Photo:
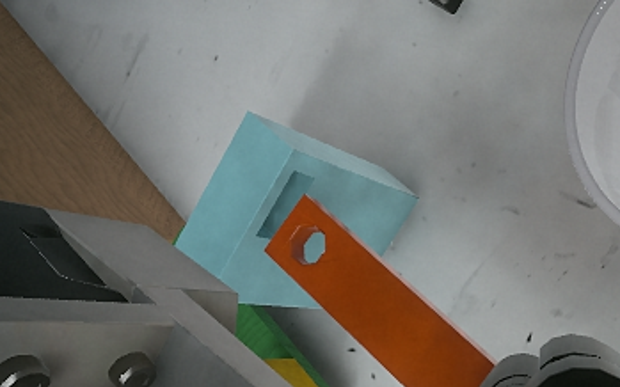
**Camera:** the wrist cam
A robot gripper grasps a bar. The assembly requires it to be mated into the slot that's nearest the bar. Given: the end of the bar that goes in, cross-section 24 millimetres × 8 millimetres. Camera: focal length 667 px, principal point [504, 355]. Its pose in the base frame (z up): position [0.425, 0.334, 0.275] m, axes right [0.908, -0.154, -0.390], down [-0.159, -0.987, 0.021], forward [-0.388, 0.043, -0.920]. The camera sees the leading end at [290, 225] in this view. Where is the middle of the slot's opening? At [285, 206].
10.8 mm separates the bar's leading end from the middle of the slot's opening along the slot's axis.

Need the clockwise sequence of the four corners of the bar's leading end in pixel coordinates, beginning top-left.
[303, 193], [317, 200], [277, 255], [262, 250]
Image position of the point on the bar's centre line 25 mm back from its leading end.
[337, 268]
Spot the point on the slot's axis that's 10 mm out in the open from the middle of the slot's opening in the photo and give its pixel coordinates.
[303, 223]
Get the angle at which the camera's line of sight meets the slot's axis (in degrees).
52°
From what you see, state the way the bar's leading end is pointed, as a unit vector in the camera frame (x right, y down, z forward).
[-0.71, -0.63, 0.30]
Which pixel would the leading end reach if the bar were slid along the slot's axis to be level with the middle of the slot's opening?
[270, 207]
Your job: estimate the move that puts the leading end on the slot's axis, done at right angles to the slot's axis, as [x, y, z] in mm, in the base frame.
[1.1, 1.0, -6.3]
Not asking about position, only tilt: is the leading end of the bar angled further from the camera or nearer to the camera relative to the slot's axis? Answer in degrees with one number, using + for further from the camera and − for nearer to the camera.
1
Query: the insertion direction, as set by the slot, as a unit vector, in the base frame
[-0.67, 0.75, 0.00]
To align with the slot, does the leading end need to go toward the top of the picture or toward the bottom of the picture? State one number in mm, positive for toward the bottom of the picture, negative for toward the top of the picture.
-3.6
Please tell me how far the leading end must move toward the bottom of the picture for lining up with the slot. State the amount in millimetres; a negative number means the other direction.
-3.6
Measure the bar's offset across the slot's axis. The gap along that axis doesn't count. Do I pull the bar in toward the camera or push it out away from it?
Push it out away from the camera, 5.4 mm.
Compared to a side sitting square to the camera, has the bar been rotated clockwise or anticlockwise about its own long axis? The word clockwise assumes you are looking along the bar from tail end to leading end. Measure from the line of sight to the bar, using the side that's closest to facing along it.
anticlockwise
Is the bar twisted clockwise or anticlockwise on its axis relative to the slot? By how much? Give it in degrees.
clockwise, 7°
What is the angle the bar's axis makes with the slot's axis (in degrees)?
1°
